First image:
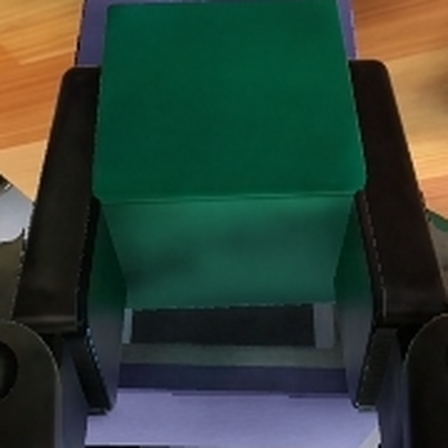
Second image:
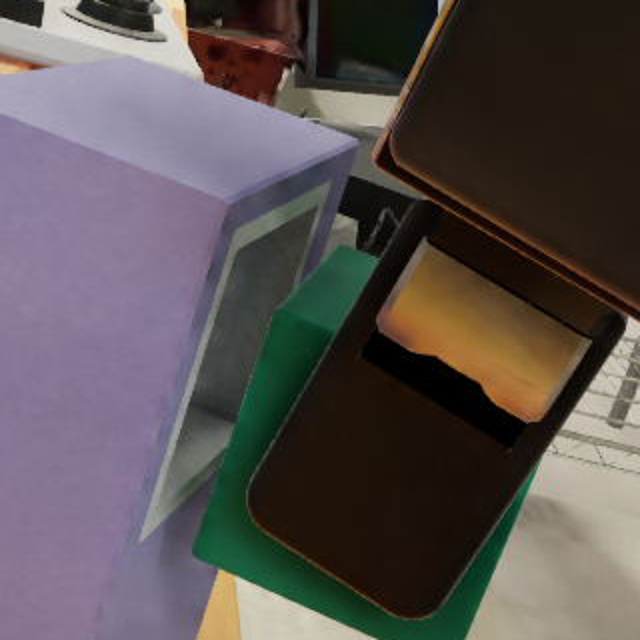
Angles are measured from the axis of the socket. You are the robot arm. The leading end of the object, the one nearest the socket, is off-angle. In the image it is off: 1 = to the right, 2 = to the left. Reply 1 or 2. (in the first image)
1
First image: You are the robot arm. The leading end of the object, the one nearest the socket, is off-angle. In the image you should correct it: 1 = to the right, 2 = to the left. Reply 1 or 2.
2
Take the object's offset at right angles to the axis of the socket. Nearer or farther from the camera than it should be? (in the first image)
farther
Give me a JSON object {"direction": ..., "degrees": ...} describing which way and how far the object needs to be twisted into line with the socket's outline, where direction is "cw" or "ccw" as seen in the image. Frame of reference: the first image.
{"direction": "cw", "degrees": 2}
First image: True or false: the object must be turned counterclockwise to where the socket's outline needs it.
False
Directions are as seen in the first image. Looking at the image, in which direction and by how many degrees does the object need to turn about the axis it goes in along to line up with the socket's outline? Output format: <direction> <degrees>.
clockwise 2
